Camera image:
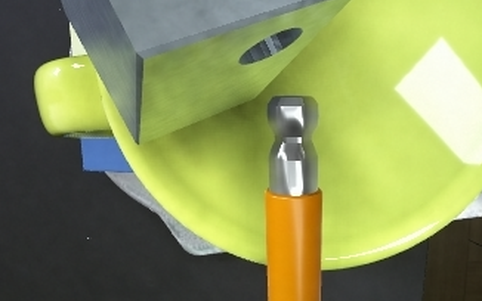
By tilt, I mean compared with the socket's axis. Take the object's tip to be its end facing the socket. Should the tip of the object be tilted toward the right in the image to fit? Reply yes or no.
no

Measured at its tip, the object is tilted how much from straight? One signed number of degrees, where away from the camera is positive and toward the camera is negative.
-7.4°

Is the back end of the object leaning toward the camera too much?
No
